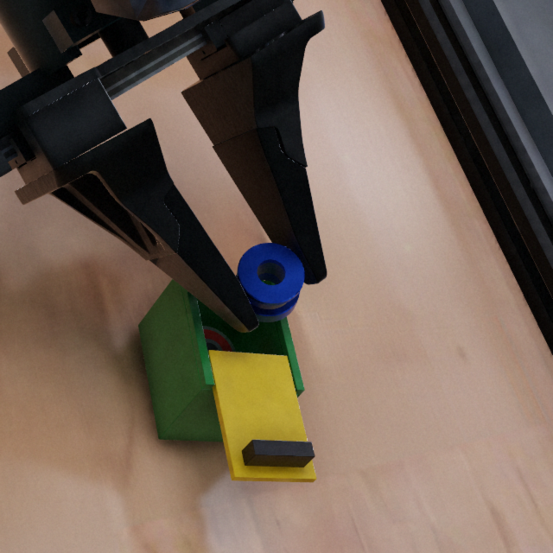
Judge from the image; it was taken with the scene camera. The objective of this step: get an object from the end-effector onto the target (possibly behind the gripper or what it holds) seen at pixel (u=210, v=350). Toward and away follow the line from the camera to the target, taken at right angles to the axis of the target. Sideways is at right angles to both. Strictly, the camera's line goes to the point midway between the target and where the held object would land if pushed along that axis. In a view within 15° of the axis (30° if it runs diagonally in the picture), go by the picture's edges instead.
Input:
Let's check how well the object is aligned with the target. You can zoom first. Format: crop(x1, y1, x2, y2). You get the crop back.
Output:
crop(190, 240, 380, 430)
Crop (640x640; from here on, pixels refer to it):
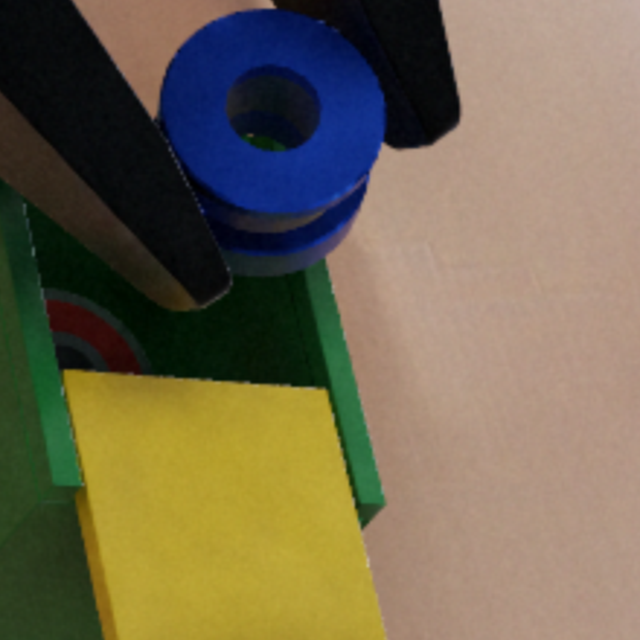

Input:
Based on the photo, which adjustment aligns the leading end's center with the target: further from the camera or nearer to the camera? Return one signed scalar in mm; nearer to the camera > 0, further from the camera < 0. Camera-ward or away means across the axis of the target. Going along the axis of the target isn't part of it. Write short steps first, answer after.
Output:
Leading end at [253, 177], target at [68, 372]
Gap along the axis ≈ 32.2 mm
Pushed straight on, it lands at [100, 359]
Its miss has a component of 30.0 px further from the camera
Scale that way ≈ 7.92 px/mm
Offset = 30.0 / 7.92 = 3.8 mm
Final answer: 3.8

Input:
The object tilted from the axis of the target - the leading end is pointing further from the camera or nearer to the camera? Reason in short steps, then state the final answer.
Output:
Leading end at [253, 177]
10 mm back along its center line: [267, 128]
If it were straight, that would be at [304, 116]
The difference has a component of 26.8 px nearer to the camera
At about 7.93 px/mm, that's 26.8 / 7.93 = 3.4 mm
Its rear end leans asin(3.4 / 10) = 20° that way, so its leading end points further from the camera
Final answer: further

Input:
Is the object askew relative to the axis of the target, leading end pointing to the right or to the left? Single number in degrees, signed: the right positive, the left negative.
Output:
11
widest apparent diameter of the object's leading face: 222 px
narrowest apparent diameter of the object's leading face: 197 px
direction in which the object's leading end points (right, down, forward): [-0.13, 0.44, 0.89]
